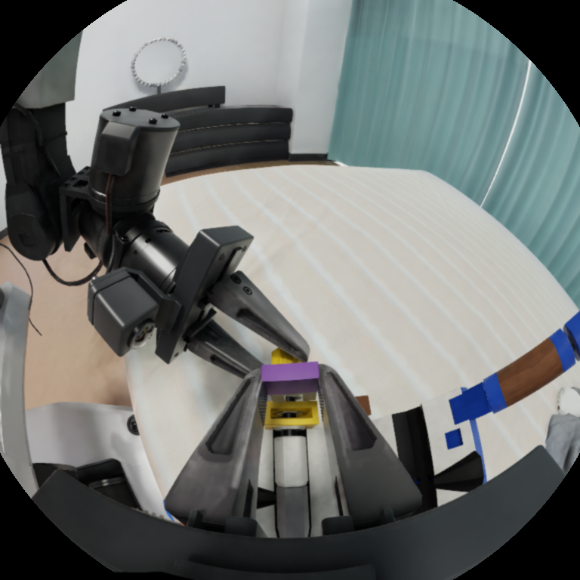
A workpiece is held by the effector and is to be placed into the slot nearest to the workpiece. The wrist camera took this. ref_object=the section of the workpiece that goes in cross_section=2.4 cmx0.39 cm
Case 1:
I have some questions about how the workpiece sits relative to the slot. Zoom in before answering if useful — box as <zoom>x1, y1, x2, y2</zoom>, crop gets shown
<zoom>260, 350, 360, 450</zoom>
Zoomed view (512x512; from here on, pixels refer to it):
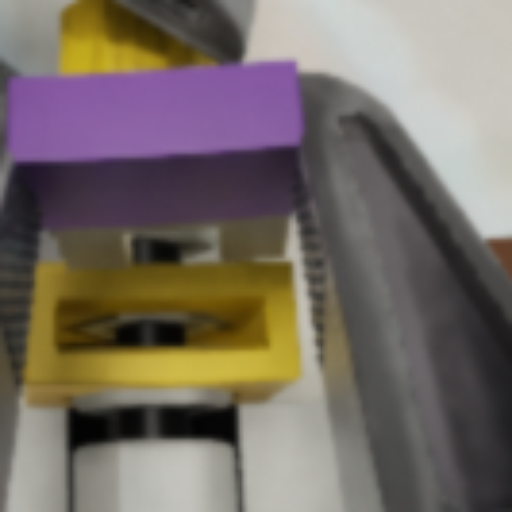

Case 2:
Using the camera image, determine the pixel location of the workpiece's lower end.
(176, 257)

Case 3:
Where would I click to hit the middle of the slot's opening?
(162, 325)

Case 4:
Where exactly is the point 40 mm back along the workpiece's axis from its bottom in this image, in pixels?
(155, 123)

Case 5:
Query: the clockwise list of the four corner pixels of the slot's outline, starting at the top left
(56, 299), (266, 297), (270, 347), (56, 351)

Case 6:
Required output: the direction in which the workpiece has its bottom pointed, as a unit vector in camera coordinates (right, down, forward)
[0.06, 0.69, 0.72]

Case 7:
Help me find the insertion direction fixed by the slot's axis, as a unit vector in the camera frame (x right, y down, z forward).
[-0.10, 0.66, 0.74]

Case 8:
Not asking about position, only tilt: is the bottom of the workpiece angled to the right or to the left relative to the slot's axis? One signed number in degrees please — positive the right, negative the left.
+9.3

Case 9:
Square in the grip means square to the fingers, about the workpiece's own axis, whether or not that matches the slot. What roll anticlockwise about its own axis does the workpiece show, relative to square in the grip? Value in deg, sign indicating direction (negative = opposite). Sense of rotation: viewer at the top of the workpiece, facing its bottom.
+0.6

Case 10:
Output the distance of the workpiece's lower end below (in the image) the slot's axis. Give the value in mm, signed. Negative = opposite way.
-6.7

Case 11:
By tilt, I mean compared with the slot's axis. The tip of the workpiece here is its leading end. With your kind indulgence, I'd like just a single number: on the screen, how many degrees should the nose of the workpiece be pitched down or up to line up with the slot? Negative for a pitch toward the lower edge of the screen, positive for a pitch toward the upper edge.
+2.3°
